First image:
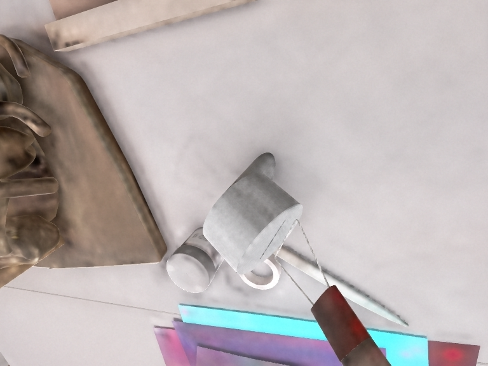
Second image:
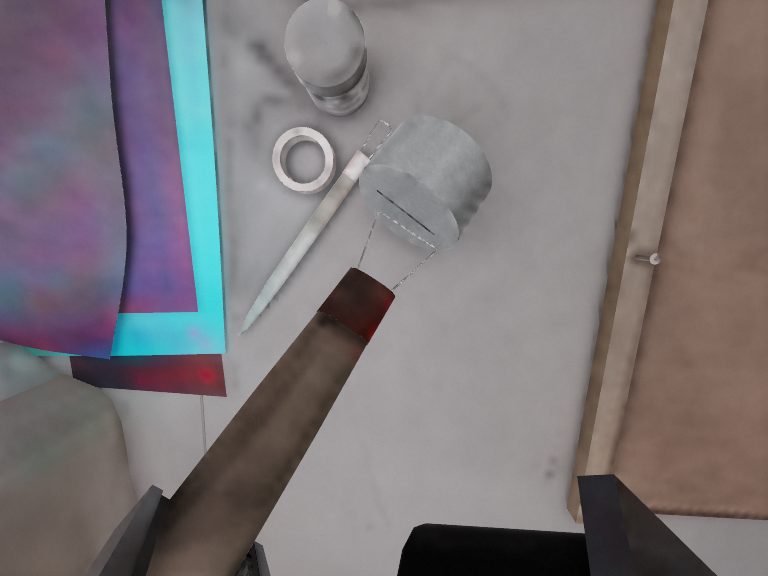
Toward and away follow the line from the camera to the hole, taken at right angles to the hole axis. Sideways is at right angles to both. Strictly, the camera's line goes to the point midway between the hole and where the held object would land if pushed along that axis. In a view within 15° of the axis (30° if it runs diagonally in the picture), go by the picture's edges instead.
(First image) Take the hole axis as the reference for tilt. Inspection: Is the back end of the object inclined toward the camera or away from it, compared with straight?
The back end is inclined 19° toward the camera.
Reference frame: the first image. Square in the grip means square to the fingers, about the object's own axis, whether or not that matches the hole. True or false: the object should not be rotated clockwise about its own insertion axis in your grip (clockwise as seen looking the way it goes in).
False
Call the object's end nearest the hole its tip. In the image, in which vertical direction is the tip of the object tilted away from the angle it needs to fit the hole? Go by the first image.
Up
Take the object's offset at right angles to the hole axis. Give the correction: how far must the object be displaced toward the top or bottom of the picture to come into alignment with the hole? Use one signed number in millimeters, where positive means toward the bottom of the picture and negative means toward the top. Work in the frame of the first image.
+8 mm
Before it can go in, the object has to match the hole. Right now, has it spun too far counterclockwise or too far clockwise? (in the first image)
counterclockwise
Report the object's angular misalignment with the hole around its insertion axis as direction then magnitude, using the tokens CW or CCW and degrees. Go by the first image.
CCW 5
